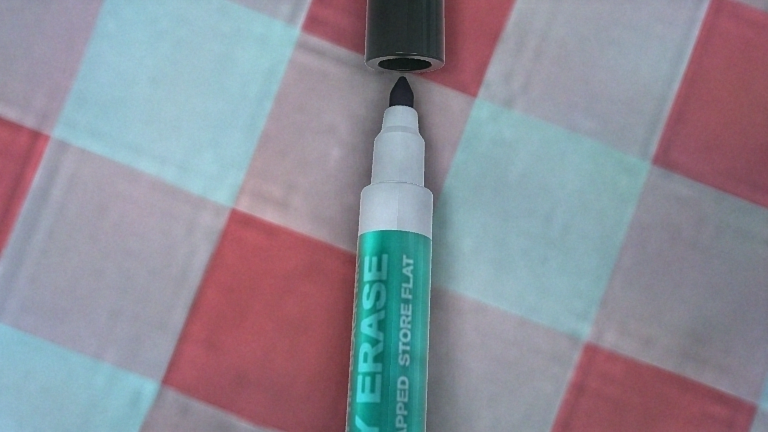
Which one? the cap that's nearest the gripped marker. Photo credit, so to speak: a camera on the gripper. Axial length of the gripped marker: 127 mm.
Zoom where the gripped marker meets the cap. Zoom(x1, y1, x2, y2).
zoom(310, 10, 490, 190)
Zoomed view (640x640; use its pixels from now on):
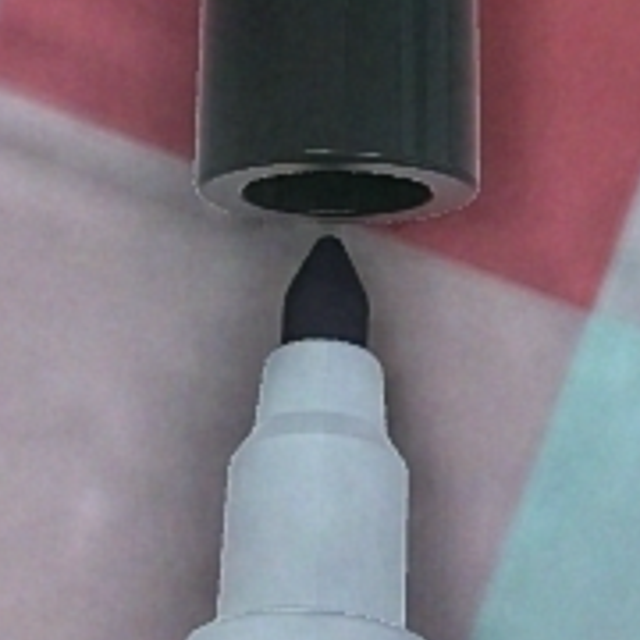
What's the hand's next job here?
Tilt the gripped marker's back end 16 deg away from the camera, pivoting on its leading end. Move the gripped marker 7.1 mm towards the camera. Then push it straight in.
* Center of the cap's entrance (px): (336, 194)
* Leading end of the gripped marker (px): (329, 239)
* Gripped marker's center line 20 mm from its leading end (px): (314, 549)
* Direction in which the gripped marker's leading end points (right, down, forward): [0.05, -0.95, 0.30]
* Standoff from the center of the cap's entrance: 1.1 mm
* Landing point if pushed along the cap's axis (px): (329, 221)
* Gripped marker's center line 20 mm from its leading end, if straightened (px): (323, 570)
